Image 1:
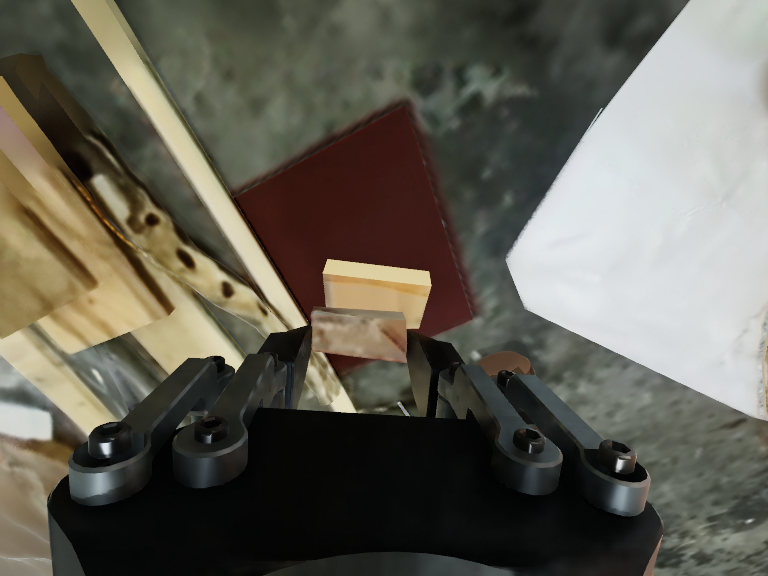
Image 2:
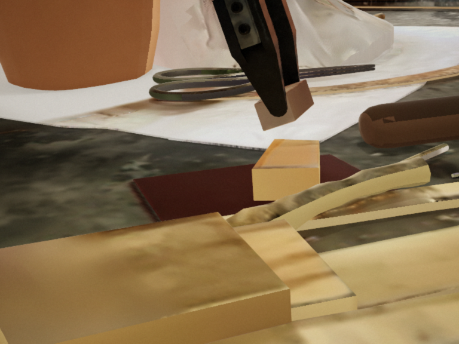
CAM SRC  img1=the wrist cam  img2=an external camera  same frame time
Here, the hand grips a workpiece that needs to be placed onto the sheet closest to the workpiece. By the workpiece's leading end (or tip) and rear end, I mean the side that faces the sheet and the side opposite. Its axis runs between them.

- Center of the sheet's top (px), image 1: (366, 264)
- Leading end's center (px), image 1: (360, 329)
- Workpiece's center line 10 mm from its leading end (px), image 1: (360, 336)
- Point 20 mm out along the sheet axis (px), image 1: (364, 282)
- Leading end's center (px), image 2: (290, 117)
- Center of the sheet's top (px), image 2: (264, 188)
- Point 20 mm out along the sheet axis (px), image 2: (262, 151)
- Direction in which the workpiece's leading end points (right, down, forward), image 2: [0.33, 0.93, 0.16]
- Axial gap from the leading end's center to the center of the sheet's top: 37.6 mm
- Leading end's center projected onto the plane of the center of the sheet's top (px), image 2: (292, 188)
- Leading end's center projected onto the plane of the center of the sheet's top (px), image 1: (365, 289)
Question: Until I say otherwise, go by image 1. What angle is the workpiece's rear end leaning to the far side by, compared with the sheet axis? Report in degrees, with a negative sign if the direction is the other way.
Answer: -18
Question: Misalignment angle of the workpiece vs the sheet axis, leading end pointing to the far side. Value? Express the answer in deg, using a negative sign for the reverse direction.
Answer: 18
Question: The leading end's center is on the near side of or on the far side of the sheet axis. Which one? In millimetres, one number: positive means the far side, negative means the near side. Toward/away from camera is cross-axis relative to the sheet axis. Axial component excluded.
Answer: 14.9
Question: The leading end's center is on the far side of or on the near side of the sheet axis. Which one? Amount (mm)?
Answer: Far side, 14.9 mm
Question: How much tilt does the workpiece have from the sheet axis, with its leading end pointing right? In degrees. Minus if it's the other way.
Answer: -3
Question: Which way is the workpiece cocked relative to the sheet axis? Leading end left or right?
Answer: Left
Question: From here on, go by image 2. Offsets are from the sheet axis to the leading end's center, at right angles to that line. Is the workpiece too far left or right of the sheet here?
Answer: right
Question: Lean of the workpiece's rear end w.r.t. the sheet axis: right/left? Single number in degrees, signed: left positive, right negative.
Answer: 16
